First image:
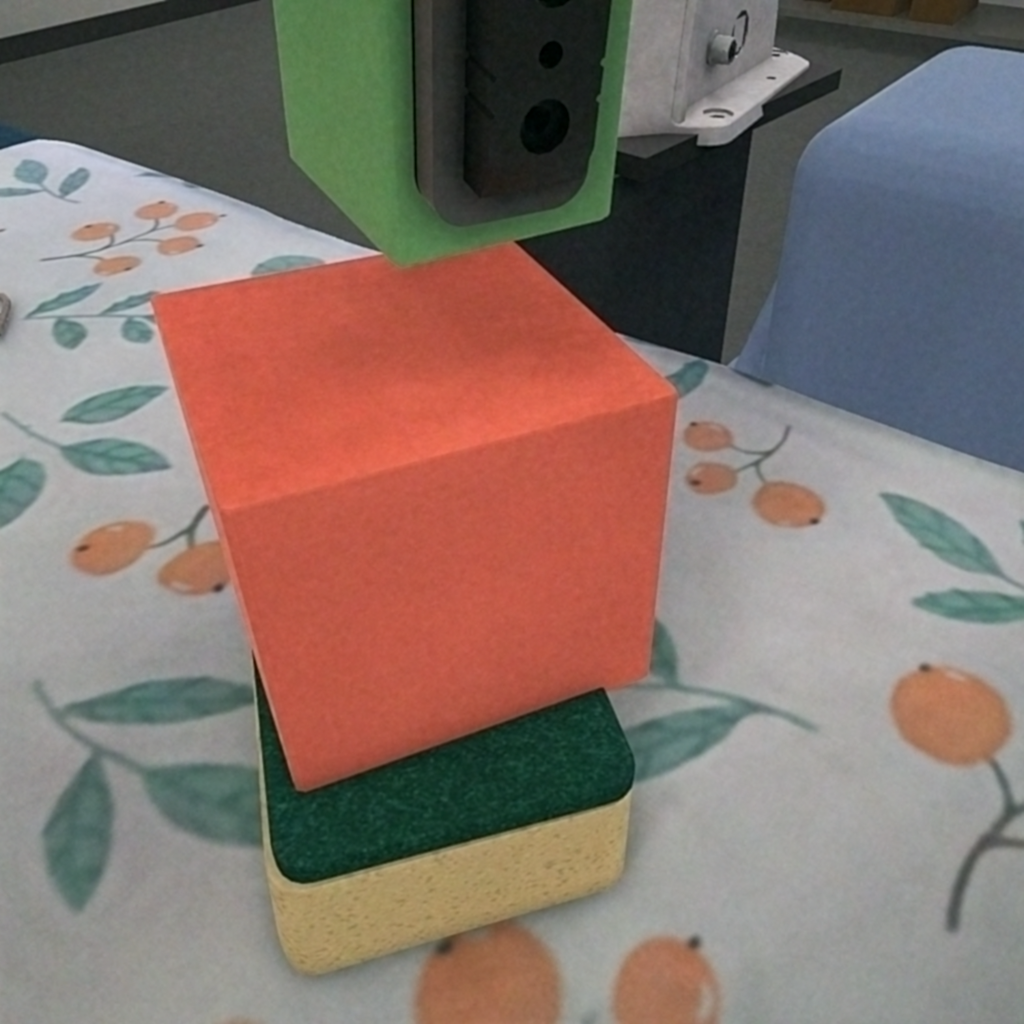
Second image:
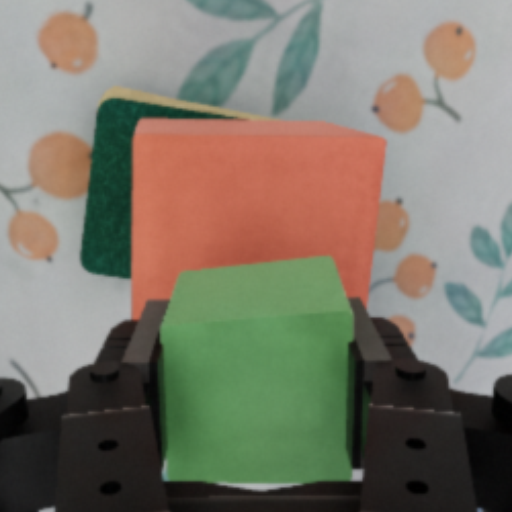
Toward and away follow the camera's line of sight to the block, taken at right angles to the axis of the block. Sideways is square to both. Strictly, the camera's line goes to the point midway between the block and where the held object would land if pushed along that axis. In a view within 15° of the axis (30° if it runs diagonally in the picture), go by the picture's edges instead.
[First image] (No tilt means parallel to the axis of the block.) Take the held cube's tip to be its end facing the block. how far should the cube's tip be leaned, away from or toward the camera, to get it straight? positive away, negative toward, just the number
-7°

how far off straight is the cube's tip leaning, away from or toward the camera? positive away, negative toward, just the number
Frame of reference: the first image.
+7°

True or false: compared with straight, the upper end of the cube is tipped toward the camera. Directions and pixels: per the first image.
True

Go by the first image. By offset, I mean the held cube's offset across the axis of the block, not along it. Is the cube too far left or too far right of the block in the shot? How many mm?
Right, 10.9 mm

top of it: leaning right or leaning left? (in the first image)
right

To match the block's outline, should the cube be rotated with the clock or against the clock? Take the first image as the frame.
with
